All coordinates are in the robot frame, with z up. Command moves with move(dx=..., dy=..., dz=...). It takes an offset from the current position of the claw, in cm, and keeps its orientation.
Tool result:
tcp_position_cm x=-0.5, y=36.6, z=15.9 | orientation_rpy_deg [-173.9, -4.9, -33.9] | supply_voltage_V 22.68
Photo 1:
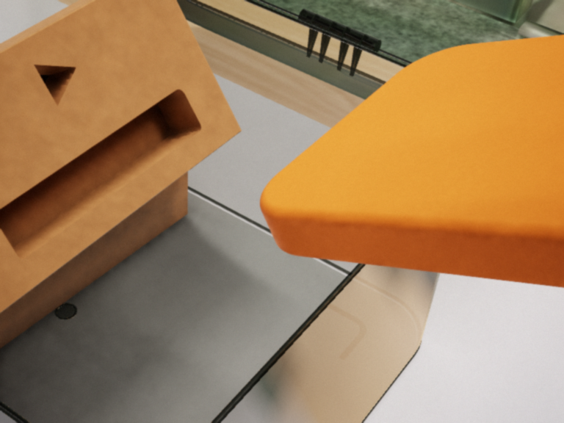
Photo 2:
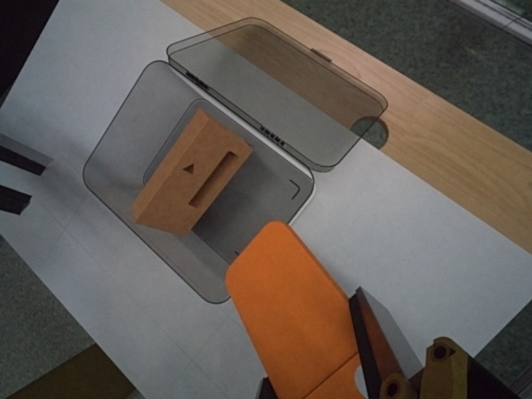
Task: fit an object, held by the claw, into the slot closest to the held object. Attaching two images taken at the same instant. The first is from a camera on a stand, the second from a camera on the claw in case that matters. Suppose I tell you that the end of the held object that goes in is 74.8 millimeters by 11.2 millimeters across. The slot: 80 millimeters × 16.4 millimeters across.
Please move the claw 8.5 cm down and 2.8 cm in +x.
move(dx=2.8, dy=0.0, dz=-8.5)
